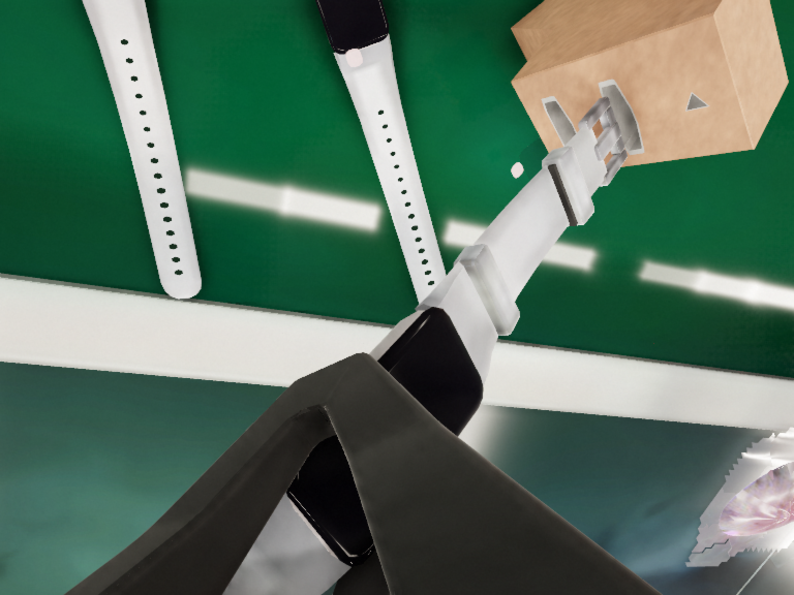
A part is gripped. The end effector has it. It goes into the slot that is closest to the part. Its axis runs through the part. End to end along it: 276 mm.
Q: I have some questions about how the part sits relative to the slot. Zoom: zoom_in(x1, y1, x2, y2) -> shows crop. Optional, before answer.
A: zoom_in(410, 0, 780, 370)
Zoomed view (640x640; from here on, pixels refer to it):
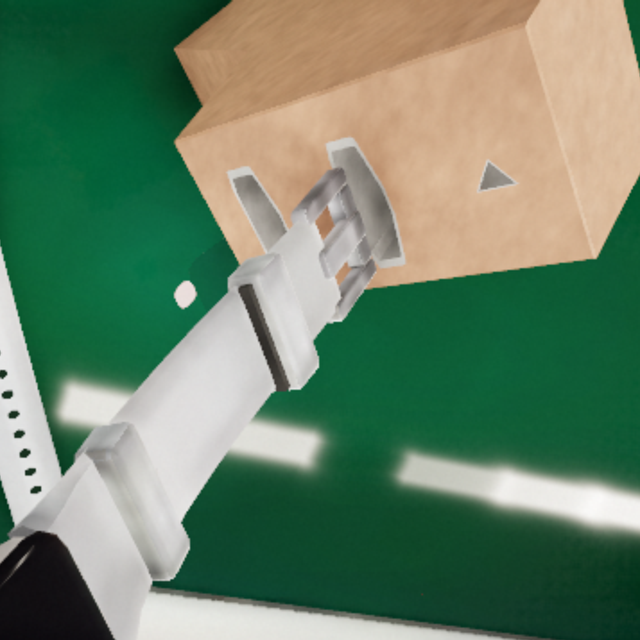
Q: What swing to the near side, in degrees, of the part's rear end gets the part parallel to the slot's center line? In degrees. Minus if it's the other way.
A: -13
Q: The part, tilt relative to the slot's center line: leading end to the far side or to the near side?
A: far side
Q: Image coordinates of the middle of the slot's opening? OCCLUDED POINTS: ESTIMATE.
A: [369, 205]
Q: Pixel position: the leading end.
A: [357, 220]
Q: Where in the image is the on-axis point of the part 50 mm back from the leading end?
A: [231, 365]
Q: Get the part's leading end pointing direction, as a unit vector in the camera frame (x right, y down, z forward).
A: [0.59, -0.60, 0.54]
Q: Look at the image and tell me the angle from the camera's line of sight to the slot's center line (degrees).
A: 42 deg
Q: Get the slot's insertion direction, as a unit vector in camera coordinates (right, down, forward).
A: [0.57, -0.75, 0.35]
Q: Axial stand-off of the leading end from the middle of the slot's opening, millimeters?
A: 5.3 mm
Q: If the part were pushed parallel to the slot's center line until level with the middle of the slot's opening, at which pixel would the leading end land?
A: [369, 201]
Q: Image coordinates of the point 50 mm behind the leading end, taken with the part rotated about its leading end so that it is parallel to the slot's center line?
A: [221, 422]
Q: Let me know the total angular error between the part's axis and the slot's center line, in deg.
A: 14 deg
